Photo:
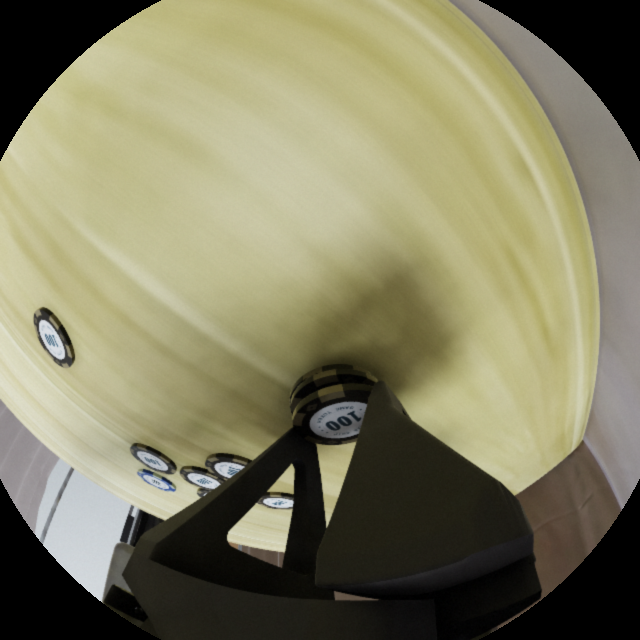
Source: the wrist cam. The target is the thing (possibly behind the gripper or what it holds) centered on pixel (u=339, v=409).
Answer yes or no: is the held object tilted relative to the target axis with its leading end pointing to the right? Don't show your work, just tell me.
no

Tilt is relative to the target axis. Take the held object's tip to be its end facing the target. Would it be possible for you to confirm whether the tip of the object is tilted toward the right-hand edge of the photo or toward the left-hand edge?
It is tilted toward the left-hand edge.

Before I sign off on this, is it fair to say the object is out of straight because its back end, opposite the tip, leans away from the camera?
Yes

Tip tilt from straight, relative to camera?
5° toward the camera.

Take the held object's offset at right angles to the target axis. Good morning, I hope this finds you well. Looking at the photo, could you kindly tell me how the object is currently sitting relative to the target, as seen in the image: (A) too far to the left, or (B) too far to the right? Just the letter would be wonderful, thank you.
B

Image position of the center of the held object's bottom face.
(342, 415)

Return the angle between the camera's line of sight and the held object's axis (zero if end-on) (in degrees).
56°

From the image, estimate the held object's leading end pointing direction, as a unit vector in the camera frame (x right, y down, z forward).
[-0.09, -0.54, 0.83]

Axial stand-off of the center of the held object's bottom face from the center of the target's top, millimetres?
3.0 mm

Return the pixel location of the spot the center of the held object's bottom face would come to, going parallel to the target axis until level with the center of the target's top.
(341, 410)
